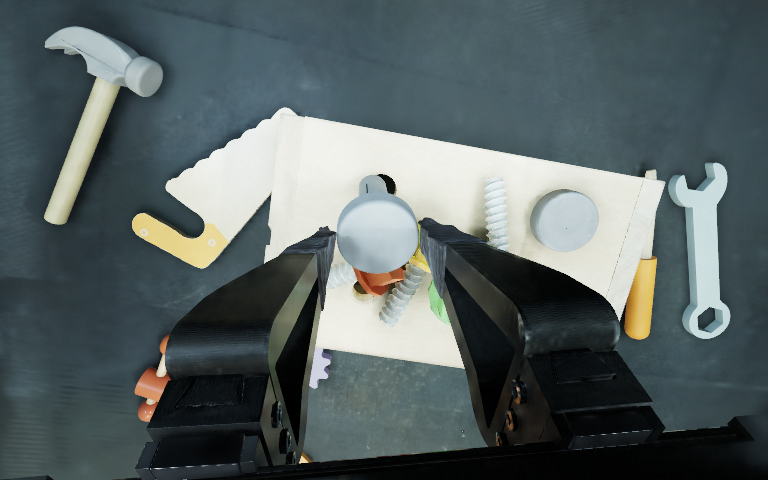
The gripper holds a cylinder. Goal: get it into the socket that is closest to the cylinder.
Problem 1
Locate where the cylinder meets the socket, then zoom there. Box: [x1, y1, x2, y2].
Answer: [320, 140, 420, 240]
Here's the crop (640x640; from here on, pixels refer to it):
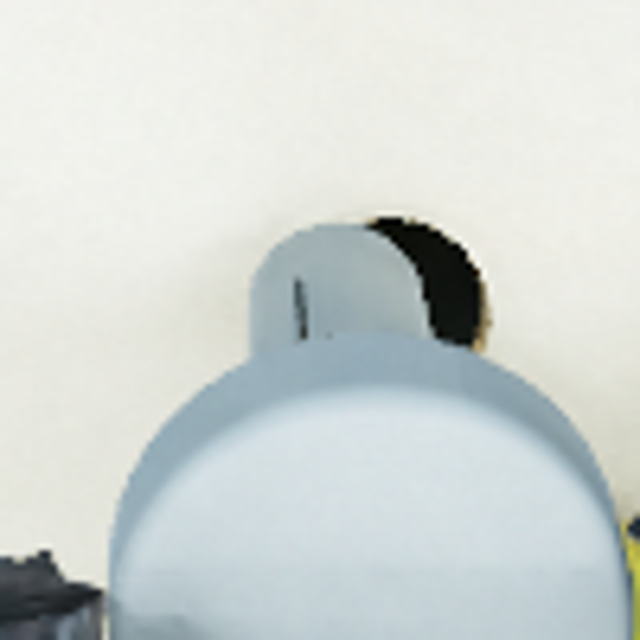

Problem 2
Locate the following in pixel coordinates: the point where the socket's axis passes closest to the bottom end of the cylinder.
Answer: (393, 321)

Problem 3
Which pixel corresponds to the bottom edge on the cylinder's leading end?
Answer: (334, 385)

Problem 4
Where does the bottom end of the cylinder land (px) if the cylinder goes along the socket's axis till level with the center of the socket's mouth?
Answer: (334, 300)

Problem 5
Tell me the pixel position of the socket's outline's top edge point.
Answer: (392, 216)

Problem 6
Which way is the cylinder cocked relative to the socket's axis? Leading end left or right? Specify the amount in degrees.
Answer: 3° left

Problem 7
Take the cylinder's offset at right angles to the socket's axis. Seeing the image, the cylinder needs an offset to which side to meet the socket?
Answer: The right

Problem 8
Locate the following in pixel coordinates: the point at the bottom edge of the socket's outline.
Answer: (392, 416)

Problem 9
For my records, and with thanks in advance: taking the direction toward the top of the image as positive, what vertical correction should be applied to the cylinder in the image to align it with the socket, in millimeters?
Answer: -1.4 mm

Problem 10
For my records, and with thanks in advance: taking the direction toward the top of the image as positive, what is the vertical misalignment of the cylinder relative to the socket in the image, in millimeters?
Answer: +1.4 mm

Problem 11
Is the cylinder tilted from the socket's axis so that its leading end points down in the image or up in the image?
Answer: up

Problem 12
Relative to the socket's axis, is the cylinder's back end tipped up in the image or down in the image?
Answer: down

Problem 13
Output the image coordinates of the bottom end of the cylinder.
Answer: (334, 304)

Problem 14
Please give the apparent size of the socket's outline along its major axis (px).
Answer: 198

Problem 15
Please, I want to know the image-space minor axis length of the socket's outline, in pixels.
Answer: 193
